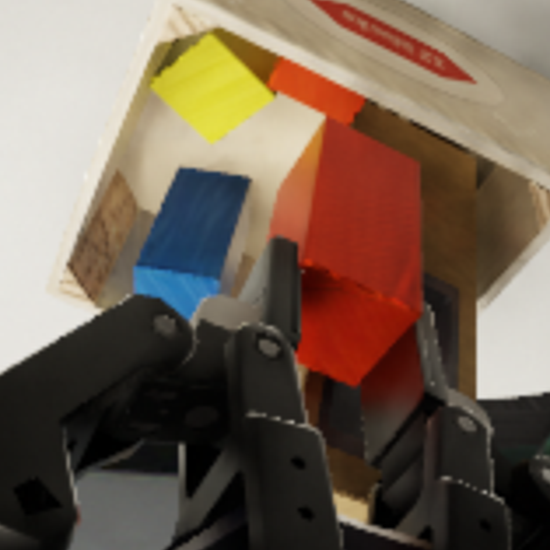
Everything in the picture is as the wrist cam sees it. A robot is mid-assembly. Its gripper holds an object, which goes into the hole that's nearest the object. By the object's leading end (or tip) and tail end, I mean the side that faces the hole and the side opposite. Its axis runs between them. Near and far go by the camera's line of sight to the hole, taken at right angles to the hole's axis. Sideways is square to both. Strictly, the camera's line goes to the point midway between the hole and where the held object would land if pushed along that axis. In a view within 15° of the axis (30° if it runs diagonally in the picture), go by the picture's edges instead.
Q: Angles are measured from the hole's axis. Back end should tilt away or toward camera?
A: toward
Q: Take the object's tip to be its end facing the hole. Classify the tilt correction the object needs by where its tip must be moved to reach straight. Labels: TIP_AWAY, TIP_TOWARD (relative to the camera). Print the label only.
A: TIP_AWAY
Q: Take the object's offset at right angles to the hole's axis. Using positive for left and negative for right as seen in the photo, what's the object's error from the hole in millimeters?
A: +28.0 mm
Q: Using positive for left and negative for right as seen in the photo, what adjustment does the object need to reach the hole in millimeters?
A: -28.0 mm
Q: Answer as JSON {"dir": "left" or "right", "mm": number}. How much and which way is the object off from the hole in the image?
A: {"dir": "left", "mm": 28.0}
